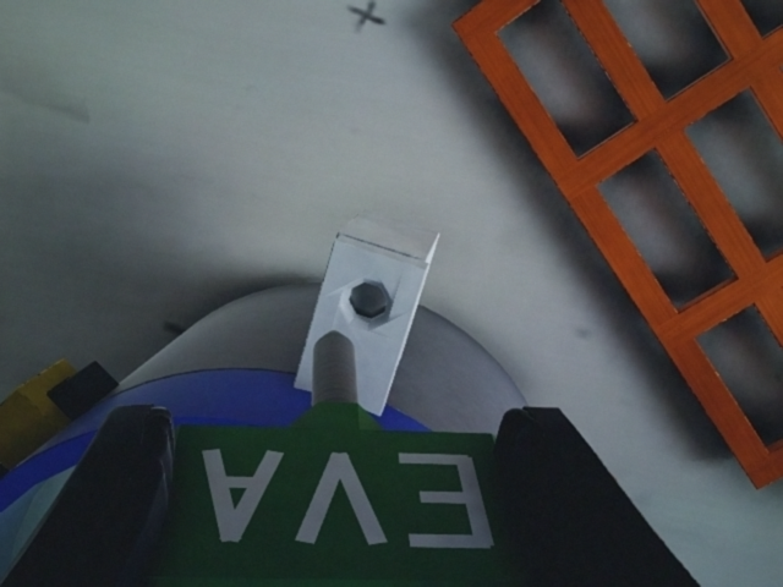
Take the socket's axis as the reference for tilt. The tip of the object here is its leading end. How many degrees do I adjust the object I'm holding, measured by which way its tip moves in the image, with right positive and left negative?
12°

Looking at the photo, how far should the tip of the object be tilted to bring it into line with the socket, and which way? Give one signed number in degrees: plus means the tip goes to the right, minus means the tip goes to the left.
12°

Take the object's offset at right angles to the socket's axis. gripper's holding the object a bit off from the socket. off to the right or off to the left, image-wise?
to the right

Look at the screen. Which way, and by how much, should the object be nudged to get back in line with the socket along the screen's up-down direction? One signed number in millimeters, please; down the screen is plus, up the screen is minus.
+4.6 mm

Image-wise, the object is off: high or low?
High

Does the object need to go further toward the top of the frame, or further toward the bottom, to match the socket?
Further toward the bottom

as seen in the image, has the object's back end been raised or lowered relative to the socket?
it's been lowered.

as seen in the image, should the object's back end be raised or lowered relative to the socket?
it should be raised.

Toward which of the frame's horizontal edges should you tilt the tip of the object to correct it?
Toward the bottom edge
